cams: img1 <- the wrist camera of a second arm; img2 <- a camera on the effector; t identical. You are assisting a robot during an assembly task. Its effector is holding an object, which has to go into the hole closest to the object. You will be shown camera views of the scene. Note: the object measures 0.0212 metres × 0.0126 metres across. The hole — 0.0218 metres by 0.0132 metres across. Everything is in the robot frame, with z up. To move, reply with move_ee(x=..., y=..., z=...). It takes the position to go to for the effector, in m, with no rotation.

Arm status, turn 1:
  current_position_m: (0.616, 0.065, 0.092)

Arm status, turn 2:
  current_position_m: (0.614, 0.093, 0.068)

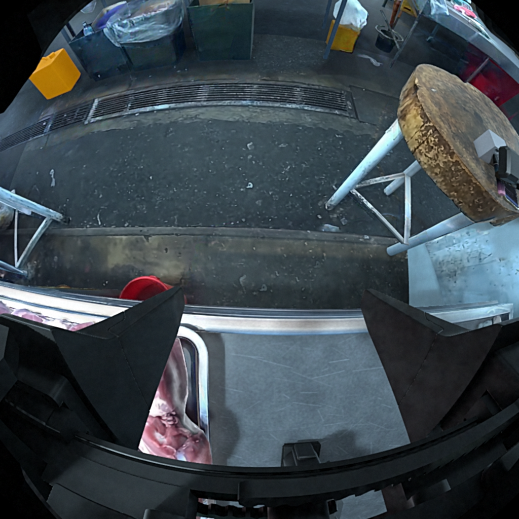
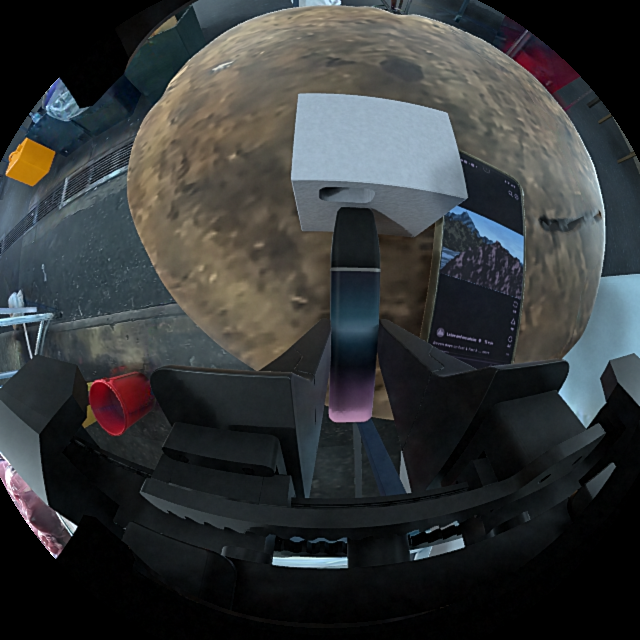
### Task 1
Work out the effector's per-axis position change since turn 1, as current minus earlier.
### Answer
(-0.002, 0.028, -0.024)
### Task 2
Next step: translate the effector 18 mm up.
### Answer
move_ee(x=0.614, y=0.093, z=0.086)
